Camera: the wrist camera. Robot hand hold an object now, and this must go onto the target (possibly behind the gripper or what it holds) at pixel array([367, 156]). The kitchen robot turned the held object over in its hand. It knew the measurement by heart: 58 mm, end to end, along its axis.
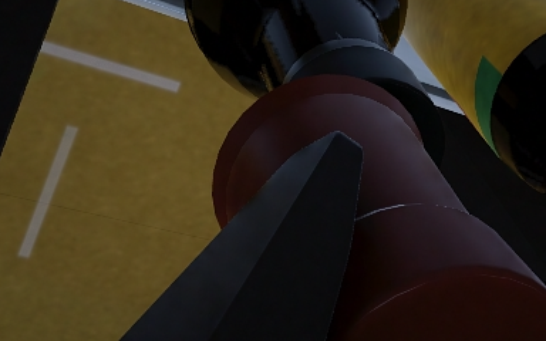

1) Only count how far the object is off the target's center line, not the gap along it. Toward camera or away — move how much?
9.1 mm away from the camera.
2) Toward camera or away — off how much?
9.1 mm toward the camera.
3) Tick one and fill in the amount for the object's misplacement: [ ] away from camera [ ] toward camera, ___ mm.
Toward camera, 9.1 mm
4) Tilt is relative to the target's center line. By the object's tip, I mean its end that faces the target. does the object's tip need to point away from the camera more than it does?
no
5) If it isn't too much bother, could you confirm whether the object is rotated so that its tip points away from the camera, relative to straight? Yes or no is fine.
Yes
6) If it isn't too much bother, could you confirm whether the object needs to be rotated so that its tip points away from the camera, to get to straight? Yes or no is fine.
No
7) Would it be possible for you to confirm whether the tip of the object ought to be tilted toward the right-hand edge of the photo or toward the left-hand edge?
It ought to be tilted toward the right-hand edge.
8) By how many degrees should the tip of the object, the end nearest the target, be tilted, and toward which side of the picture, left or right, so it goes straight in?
6° to the right
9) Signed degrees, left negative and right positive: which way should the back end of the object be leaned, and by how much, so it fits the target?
-6°
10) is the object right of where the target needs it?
no
